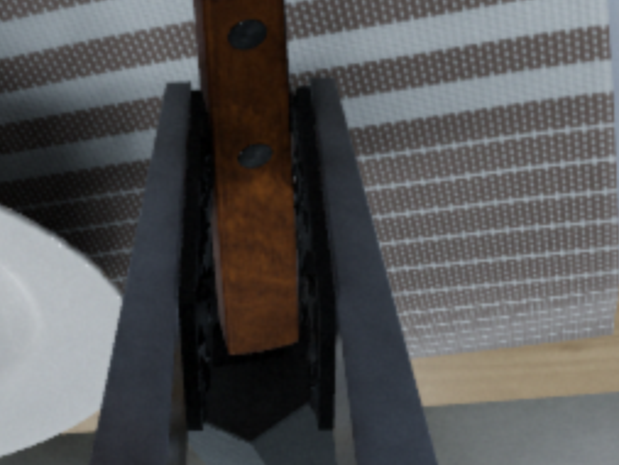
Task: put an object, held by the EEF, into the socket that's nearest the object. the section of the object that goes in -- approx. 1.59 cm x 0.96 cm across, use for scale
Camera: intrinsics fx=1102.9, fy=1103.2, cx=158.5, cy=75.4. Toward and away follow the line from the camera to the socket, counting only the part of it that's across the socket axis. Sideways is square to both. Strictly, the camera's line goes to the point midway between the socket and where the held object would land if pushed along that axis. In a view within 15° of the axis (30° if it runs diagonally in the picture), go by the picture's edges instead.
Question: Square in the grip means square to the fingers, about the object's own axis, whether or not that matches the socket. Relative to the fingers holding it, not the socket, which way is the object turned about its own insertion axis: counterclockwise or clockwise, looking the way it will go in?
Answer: Counterclockwise
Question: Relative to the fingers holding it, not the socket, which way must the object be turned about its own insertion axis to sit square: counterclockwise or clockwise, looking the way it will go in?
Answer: Clockwise
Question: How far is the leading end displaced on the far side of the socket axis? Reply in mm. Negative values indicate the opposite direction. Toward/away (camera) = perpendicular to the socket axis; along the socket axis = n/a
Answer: -3.4
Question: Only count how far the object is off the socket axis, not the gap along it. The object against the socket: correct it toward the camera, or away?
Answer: away
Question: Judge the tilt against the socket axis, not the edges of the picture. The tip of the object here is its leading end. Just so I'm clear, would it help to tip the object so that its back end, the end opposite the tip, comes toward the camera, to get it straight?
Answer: No
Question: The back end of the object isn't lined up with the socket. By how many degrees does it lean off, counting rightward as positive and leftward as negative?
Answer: +14°
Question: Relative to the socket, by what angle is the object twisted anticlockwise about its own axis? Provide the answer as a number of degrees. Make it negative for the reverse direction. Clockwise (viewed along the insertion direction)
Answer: 13
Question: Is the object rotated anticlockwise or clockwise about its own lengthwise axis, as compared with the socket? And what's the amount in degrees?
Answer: Anticlockwise, 13°
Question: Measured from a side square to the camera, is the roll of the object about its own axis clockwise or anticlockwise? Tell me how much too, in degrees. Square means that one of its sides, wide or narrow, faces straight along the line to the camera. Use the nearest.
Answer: Anticlockwise, 11°
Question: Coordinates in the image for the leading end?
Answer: (261, 331)
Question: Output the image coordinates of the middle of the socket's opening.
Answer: (250, 339)
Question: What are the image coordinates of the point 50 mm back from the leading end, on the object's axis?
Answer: (252, 175)
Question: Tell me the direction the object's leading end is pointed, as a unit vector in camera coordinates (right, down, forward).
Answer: [0.10, 0.70, 0.71]
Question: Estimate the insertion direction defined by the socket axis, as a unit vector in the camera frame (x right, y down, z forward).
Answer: [0.36, 0.67, 0.65]
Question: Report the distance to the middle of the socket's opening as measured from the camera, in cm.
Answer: 23.8 cm
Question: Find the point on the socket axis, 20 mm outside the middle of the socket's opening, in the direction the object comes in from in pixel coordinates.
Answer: (219, 287)
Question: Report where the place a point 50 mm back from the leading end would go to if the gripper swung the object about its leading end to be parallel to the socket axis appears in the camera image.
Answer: (175, 182)
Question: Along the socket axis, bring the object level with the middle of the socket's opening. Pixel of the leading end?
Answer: (269, 344)
